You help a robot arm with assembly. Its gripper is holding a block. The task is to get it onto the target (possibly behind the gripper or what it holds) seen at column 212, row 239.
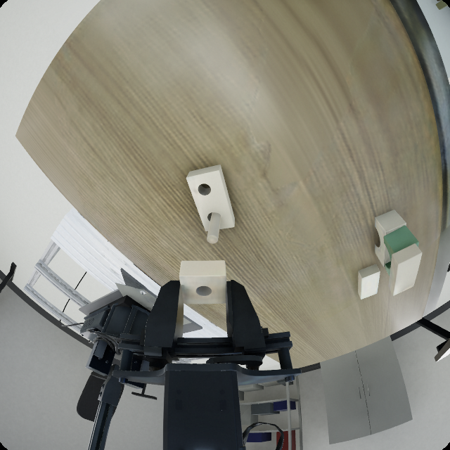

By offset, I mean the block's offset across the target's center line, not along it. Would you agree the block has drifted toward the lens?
No

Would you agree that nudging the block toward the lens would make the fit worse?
No

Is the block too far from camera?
Yes

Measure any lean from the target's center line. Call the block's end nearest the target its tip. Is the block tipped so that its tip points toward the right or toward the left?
Its tip points toward the left.

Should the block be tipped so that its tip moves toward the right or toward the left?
Its tip should move toward the right.

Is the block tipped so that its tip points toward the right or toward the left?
Its tip points toward the left.

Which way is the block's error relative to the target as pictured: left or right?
Left

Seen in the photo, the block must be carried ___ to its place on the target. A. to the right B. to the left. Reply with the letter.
A

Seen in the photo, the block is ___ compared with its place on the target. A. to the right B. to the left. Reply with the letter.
B

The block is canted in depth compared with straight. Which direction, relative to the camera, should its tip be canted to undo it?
Toward the camera

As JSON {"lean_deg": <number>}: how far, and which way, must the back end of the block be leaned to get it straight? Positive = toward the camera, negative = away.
{"lean_deg": -5}
